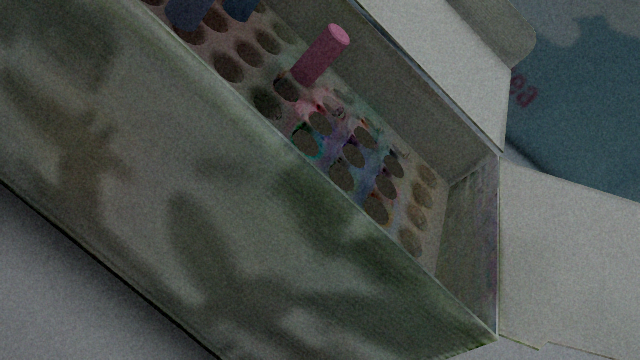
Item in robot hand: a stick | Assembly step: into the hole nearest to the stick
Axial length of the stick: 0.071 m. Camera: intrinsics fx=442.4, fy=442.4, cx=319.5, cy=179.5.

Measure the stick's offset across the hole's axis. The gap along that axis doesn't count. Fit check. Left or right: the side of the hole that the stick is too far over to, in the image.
Left
